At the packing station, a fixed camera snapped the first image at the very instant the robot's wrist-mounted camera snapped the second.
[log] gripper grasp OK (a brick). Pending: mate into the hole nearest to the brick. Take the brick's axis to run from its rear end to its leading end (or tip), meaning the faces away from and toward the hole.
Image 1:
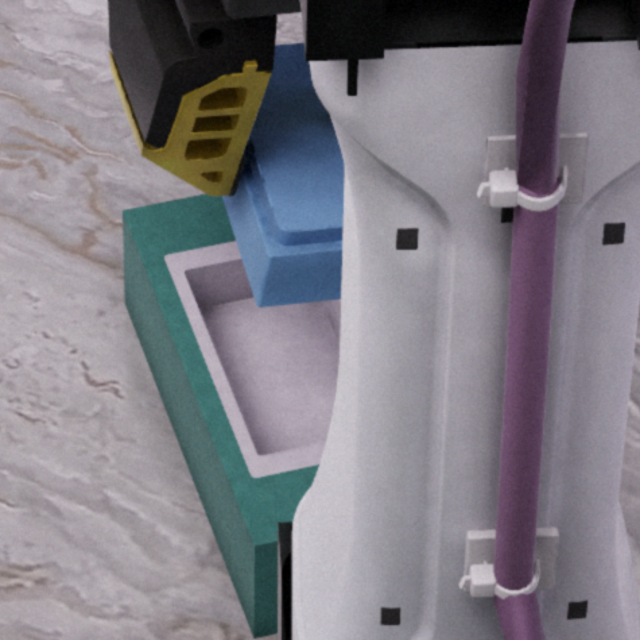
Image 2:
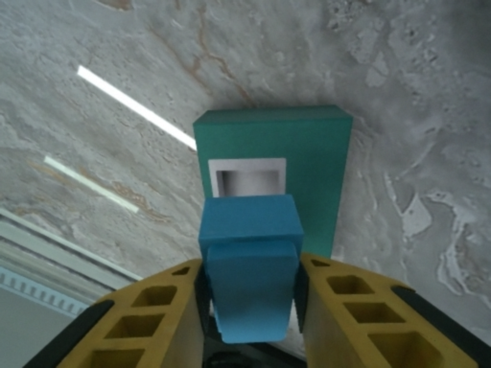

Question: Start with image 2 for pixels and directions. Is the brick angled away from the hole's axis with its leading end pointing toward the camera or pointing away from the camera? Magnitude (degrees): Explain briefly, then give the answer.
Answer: If it were straight, the brick would be seen about 45° from end-on
It's seen about 52° from end-on
Its rear end leans 52 - 45 = 7° away from the camera, so its leading end points toward the camera
Answer: toward, 7°
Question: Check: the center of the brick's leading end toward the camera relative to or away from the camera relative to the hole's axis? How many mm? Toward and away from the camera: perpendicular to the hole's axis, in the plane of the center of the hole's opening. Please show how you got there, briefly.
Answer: Image 2: leading end at [250, 252], hole at [250, 219]
Image 1: leading end at [287, 201], hole at [287, 347]
Let g be the gap along the axis, d the offset away from image 2's camera, and s the offset to the right in image 2
s ≈ 1.7 mm
In image 2 it looks 14.1 mm out along the axis: 0.61 g + 0.79 d - 0.01 s = 14.1
In image 1 it looks 35.5 mm out along the axis: 0.7 g - 0.7 d + 0.13 s = 35.5
Solving: g = 38.5 mm, d = -11.9 mm
Answer: toward, 11.9 mm
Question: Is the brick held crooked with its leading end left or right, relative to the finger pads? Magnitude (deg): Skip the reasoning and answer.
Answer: 0°
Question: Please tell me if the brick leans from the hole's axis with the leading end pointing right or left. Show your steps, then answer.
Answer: Leading end at [250, 252]
20 mm back along its center line: [252, 296]
If it were straight, that would be at [246, 292]
The difference has a component of 6.6 px right
At about 2.72 px/mm, that's 6.6 / 2.72 = 2.4 mm
Its rear end leans asin(2.4 / 20) = 7° that way, so its leading end points left
Answer: left
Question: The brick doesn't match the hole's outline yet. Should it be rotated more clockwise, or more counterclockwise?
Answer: It should be rotated more counterclockwise.
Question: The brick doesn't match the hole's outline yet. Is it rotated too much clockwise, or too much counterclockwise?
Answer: It's rotated too much clockwise.
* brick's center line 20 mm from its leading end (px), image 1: [300, 146]
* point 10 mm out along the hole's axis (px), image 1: [287, 318]
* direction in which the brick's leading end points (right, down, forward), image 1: [-0.14, 0.63, 0.76]
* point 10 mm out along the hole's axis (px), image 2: [248, 230]
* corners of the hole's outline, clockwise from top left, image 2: [215, 170], [279, 169], [278, 259], [227, 258]
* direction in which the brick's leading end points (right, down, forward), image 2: [-0.03, -0.58, 0.81]
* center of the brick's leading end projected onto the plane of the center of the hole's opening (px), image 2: [254, 203]
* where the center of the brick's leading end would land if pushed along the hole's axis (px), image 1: [286, 313]
